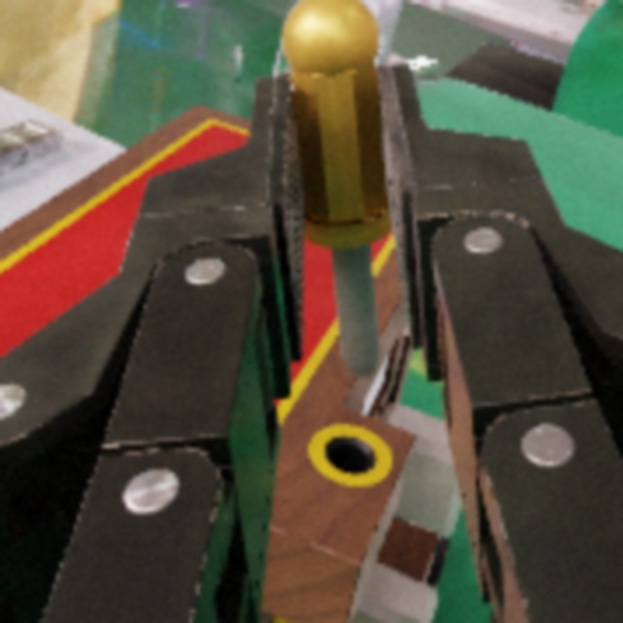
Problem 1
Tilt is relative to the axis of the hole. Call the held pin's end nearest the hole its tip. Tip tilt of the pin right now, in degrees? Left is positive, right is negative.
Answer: -16.4°

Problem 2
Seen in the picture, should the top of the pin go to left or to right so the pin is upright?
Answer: right

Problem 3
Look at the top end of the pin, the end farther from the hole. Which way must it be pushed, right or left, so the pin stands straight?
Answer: Right

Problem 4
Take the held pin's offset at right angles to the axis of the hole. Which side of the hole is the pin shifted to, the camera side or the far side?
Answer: The far side, 3.2 mm.

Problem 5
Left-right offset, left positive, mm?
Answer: 1.2 mm
